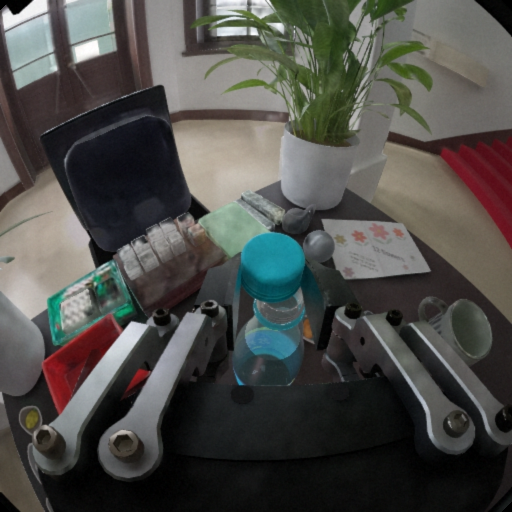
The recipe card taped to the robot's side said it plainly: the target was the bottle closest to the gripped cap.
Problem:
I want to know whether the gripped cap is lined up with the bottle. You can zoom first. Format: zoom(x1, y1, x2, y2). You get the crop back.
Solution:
zoom(220, 210, 340, 330)
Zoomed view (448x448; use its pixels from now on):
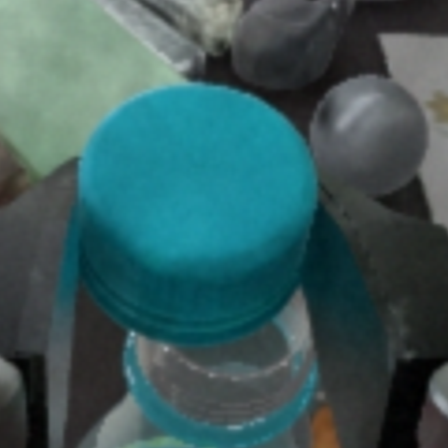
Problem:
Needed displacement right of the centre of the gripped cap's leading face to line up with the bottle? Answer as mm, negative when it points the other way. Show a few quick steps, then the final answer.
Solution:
Lower end at (190, 242), bottle at (233, 306)
Gap along the axis ≈ 5.2 mm
Pushed straight on, it lands at (187, 263)
Its miss has a component of 52.1 px left
Scale that way ≈ 7.14 px/mm
Offset = 52.1 / 7.14 = 7.3 mm
=> 7.3
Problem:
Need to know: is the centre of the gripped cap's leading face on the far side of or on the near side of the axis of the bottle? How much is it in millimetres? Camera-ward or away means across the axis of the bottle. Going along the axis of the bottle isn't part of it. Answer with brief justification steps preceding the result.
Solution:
Lower end at (190, 242), bottle at (233, 306)
Gap along the axis ≈ 5.2 mm
Pushed straight on, it lands at (187, 263)
Its miss has a component of 35.4 px to the far side
Scale that way ≈ 5.99 px/mm
Offset = 35.4 / 5.99 = 5.9 mm
=> Far side, 5.9 mm
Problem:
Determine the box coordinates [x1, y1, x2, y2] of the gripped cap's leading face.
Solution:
[73, 149, 305, 348]
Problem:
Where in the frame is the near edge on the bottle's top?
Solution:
(220, 384)
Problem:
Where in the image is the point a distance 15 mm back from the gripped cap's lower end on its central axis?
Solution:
(198, 178)
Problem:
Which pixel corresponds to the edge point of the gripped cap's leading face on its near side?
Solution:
(170, 346)
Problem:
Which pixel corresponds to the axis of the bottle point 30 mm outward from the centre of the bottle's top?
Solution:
(262, 167)
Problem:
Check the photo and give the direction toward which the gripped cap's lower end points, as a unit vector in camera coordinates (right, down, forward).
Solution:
[-0.02, 0.59, 0.81]
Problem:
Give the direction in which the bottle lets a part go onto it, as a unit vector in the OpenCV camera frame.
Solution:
[-0.02, 0.64, 0.77]
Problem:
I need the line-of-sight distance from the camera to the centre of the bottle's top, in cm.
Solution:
12.7 cm
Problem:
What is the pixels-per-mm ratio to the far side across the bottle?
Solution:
6.1
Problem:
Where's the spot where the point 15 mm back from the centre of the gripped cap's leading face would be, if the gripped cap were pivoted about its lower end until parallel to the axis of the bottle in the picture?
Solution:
(199, 172)
